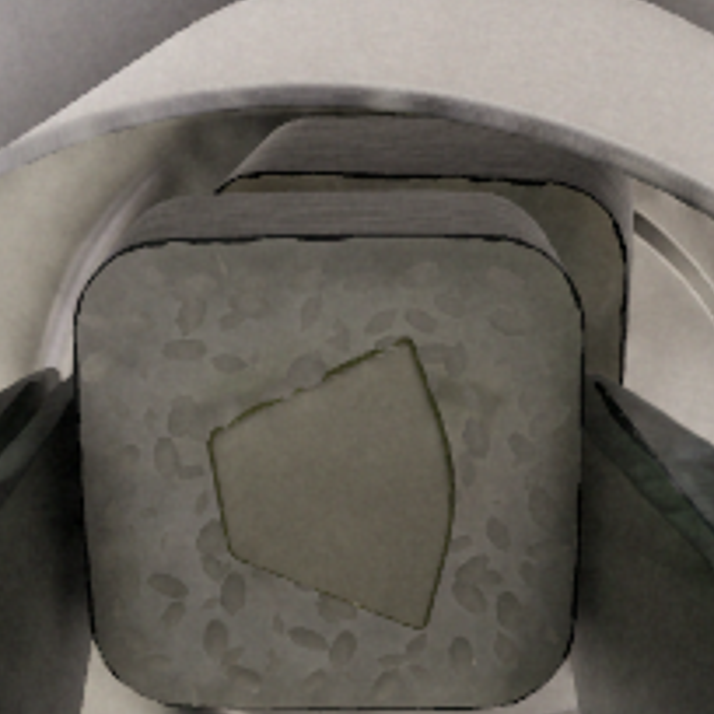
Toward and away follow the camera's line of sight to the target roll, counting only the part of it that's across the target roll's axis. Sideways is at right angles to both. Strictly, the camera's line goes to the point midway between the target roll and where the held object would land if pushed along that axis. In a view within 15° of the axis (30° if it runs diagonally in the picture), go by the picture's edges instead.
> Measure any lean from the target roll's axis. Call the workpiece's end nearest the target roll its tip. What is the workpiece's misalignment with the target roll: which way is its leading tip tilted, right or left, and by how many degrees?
Left, 7 degrees
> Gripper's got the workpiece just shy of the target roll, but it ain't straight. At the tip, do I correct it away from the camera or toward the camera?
Toward
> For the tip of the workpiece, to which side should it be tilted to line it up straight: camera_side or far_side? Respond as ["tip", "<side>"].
["tip", "camera_side"]
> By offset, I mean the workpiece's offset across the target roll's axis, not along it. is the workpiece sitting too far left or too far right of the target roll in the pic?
too far left
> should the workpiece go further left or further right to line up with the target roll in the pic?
further right
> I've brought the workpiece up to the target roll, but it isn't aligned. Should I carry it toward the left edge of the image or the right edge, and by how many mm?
The right edge, 5.1 mm
